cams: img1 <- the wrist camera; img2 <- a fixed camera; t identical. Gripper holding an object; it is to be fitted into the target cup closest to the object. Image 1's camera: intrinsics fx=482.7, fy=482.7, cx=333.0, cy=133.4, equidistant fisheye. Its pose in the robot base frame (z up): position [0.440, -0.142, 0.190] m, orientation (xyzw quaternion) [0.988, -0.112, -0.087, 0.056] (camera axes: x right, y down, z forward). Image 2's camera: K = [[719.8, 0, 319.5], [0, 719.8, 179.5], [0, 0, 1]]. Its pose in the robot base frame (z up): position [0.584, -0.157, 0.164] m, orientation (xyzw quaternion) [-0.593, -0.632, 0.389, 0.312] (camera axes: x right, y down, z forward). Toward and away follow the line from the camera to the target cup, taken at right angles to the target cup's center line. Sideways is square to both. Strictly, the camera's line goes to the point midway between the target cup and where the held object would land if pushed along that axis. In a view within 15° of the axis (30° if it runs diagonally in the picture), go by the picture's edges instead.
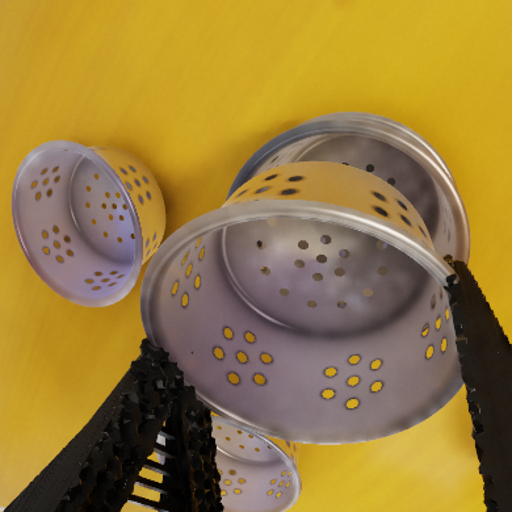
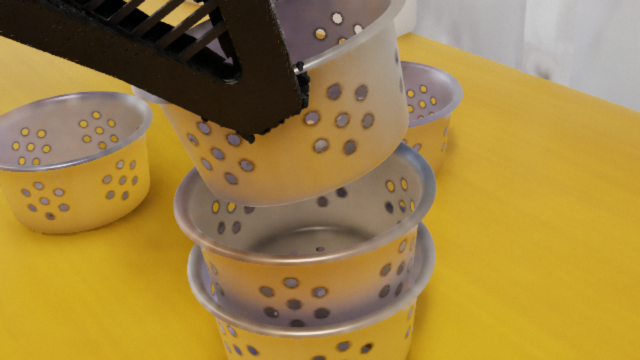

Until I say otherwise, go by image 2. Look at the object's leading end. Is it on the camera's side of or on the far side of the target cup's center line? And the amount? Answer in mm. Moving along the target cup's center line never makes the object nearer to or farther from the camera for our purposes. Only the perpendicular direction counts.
far side, 3.6 mm

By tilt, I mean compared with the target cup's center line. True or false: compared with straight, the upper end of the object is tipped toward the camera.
False

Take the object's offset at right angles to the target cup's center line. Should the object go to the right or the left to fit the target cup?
It should go to the left.

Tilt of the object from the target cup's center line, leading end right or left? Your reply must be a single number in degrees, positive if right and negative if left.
+13
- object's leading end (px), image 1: [321, 257]
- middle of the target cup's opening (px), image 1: [341, 249]
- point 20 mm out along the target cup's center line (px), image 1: [329, 277]
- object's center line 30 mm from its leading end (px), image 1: [306, 334]
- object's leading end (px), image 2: [307, 149]
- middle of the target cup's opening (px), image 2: [303, 182]
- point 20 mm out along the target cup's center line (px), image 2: [297, 119]
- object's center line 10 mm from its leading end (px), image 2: [296, 118]
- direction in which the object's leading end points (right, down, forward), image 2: [0.30, 0.83, 0.46]
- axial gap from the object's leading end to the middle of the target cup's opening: 8.7 mm
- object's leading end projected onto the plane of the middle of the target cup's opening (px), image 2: [310, 176]
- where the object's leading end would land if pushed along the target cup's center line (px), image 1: [327, 246]
